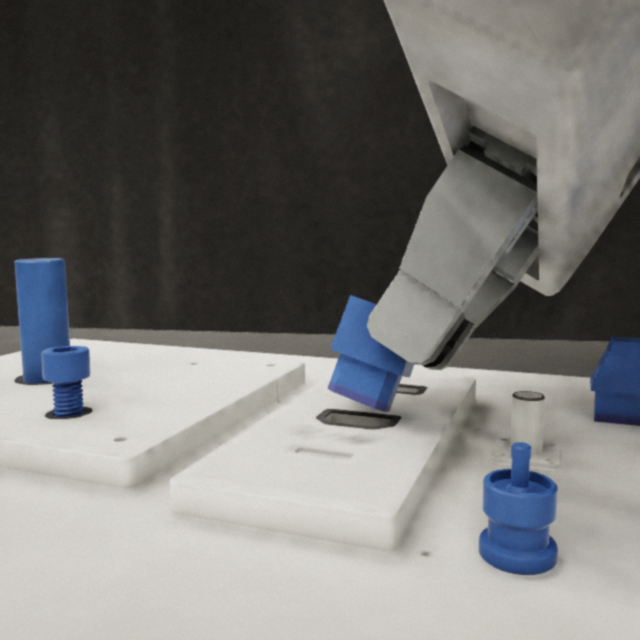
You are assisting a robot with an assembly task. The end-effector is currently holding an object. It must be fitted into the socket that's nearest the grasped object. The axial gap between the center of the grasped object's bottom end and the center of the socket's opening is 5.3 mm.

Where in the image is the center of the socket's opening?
(357, 419)

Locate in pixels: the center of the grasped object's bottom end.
(356, 400)

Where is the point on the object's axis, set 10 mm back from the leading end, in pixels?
(369, 366)

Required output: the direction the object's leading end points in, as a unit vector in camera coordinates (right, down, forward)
[-0.35, 0.94, -0.01]

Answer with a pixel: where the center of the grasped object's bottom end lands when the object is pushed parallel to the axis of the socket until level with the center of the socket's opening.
(356, 418)

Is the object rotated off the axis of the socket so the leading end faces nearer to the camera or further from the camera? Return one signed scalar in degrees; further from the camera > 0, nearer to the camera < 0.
-11

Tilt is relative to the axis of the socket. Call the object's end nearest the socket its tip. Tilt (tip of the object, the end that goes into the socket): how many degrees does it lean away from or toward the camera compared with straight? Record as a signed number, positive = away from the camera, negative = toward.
-11°

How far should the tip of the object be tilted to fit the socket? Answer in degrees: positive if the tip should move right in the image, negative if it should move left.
+20°

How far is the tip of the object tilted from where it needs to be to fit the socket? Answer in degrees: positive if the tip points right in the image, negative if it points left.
-20°
